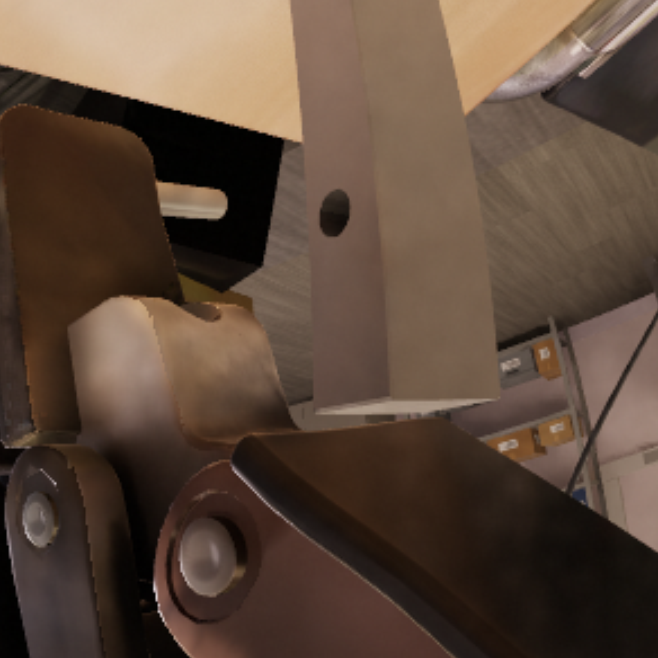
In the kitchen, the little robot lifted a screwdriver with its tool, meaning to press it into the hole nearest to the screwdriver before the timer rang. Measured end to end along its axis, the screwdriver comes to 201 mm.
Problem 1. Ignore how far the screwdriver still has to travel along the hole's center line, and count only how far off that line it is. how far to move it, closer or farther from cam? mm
farther, 1.7 mm
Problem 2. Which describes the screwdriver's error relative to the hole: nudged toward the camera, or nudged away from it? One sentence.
It's nudged toward the camera.
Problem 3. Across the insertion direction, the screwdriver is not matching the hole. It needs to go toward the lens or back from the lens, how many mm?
Back from the lens, 1.7 mm.
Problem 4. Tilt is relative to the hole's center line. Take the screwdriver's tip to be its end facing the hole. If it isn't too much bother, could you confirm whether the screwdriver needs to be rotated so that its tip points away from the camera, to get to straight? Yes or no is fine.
No
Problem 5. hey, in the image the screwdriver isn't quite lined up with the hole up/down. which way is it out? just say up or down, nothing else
down
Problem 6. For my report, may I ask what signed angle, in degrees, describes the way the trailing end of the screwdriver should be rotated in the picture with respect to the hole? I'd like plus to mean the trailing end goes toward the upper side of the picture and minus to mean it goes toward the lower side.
+4°
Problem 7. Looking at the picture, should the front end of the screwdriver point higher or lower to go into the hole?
lower
